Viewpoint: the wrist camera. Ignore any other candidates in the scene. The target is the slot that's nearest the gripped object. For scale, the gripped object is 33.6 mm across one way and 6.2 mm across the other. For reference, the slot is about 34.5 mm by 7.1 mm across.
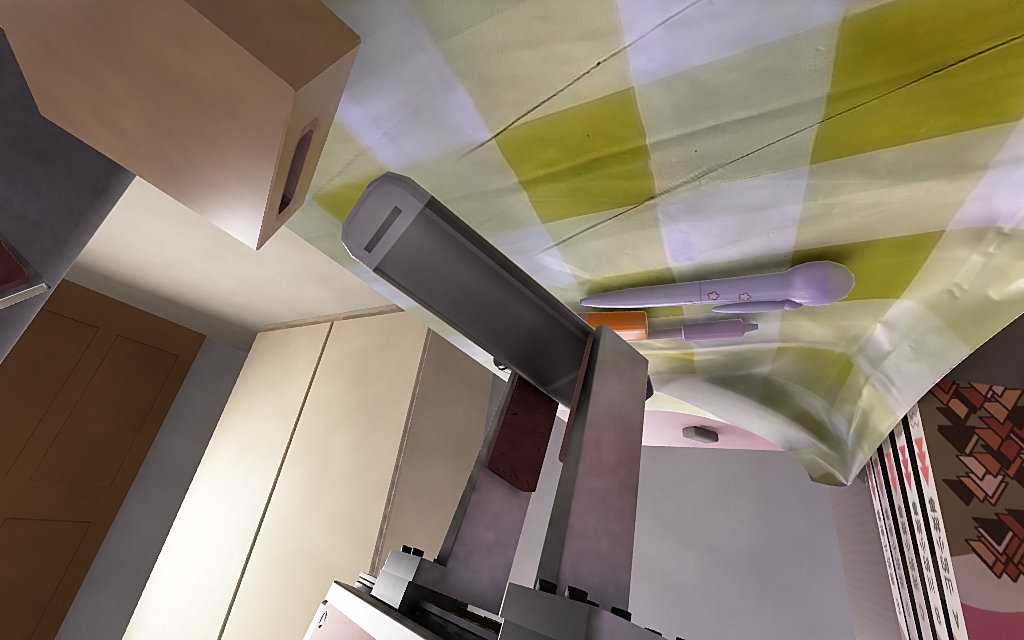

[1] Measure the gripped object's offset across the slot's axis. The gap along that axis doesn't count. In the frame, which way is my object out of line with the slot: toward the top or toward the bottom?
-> top
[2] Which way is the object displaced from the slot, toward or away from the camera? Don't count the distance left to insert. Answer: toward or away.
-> away
